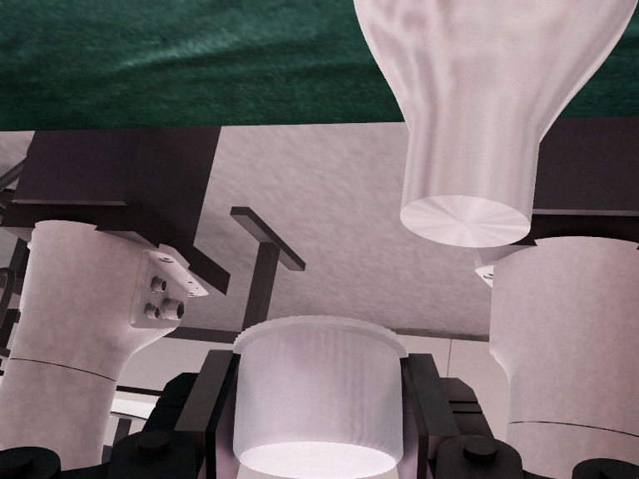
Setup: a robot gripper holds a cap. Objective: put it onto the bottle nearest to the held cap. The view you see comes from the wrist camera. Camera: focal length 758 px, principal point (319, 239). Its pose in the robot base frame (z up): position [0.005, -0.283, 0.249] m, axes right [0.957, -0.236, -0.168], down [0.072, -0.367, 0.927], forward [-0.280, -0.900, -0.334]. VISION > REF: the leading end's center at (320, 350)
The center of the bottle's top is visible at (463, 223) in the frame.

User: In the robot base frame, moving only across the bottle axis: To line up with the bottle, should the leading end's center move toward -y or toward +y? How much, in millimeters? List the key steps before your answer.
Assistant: Move to the right ≈ 24.8 mm, along [0.98, -0.19, 0.00]
Move further from the camera ≈ -5.3 mm, along [-0.19, -0.98, 0.00]
y: 24.8 × -0.19 + -5.3 × -0.98 = 0.5 mm
Answer: +y, 0.5 mm

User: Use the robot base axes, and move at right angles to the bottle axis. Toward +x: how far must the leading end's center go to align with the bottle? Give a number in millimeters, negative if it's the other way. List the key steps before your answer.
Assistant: Move to the right ≈ 24.8 mm, along [0.98, -0.19, 0.00]
Move further from the camera ≈ -5.3 mm, along [-0.19, -0.98, 0.00]
x: 24.8 × 0.98 + -5.3 × -0.19 = 25.3 mm
Answer: 25.3

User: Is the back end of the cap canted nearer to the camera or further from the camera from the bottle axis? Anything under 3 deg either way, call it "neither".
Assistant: Nearer

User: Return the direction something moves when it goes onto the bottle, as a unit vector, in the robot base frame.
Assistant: [0.00, 0.00, -1.00]

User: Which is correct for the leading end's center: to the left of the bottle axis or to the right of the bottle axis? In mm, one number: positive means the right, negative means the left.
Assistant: -24.8

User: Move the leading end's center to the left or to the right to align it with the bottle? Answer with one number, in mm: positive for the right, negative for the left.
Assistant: 24.8

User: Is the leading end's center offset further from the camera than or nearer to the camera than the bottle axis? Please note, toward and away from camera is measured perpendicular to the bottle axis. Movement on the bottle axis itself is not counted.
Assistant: Further

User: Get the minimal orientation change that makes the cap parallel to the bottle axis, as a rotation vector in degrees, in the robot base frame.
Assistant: [8, -10, 0]

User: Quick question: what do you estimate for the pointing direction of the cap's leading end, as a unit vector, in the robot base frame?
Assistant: [-0.18, -0.14, -0.98]

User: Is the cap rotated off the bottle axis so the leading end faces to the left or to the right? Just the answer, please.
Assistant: Left

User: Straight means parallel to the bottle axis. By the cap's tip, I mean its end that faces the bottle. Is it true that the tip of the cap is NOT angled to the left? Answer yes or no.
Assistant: no

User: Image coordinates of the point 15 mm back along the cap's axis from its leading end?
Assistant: (318, 425)

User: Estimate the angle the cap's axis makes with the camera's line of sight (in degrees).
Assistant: 69 deg

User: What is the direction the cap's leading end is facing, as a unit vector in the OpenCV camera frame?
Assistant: [0.03, -0.87, 0.50]

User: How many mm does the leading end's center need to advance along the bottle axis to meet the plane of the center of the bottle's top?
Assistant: 29.1 mm

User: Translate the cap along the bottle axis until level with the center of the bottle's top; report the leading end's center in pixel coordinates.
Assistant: (343, 217)

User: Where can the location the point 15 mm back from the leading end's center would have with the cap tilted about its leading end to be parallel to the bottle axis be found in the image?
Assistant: (307, 426)
